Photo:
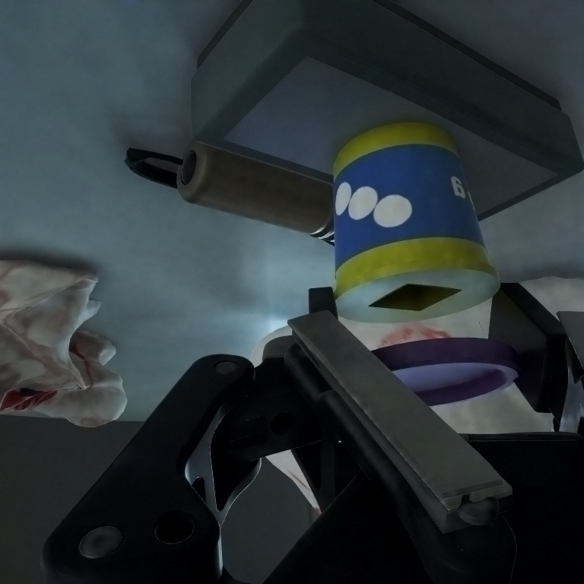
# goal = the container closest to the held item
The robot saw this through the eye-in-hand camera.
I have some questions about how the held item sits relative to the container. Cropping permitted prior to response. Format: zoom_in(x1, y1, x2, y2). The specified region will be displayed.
zoom_in(260, 140, 540, 420)
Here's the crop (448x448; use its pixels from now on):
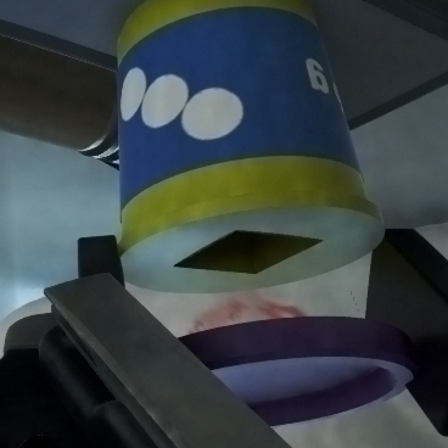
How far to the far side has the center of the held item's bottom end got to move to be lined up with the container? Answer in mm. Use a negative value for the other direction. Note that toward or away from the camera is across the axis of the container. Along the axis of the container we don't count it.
-1
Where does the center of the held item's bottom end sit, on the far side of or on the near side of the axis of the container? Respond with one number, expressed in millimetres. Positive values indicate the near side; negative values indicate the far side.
-1
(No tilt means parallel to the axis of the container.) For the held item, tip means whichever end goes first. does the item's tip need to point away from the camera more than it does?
no
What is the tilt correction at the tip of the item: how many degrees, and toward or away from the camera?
5° toward the camera
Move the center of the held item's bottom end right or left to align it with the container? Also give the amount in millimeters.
Right, 1 mm
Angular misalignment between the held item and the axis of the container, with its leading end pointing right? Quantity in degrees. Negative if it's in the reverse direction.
-1
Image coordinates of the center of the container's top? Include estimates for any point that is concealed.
(246, 255)
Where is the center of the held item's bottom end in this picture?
(256, 366)
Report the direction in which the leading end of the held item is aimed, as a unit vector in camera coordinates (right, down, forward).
[-0.07, -0.91, 0.41]
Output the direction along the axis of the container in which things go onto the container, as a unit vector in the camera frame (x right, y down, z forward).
[-0.07, -0.94, 0.33]
